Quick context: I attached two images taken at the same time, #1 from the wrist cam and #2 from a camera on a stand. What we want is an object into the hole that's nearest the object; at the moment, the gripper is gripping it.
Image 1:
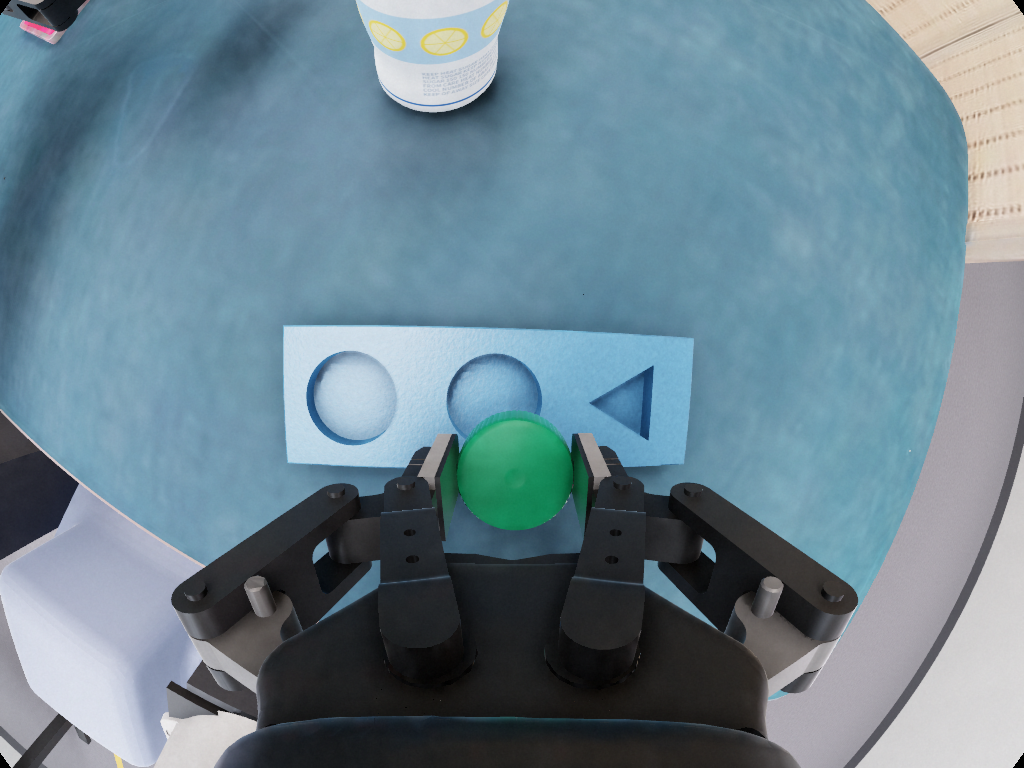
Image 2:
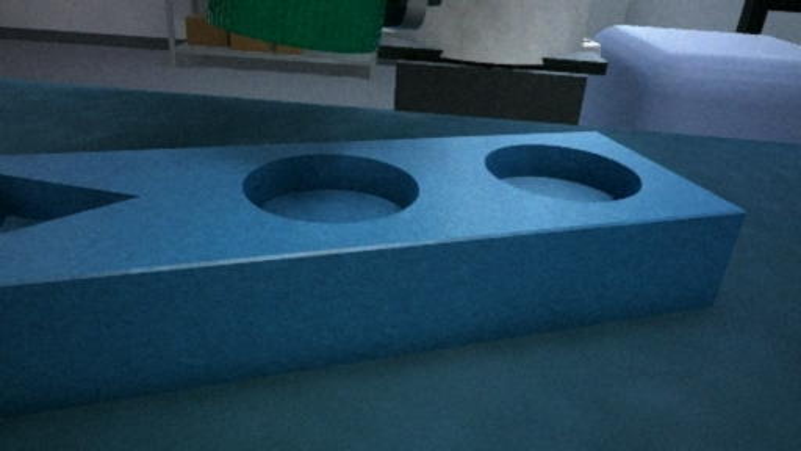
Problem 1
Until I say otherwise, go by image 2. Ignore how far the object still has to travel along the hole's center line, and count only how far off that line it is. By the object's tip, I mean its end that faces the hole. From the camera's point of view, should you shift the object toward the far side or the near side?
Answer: The near side
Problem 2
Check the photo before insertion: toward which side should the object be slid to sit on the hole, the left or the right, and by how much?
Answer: The right, 9.0 mm
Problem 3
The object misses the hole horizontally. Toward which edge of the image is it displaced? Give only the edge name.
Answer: left
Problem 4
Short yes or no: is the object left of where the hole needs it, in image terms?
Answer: Yes
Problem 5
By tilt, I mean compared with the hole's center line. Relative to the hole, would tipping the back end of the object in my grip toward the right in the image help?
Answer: No
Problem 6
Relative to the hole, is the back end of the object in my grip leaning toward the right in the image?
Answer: Yes
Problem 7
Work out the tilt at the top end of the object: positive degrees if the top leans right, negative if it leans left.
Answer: +7.4°
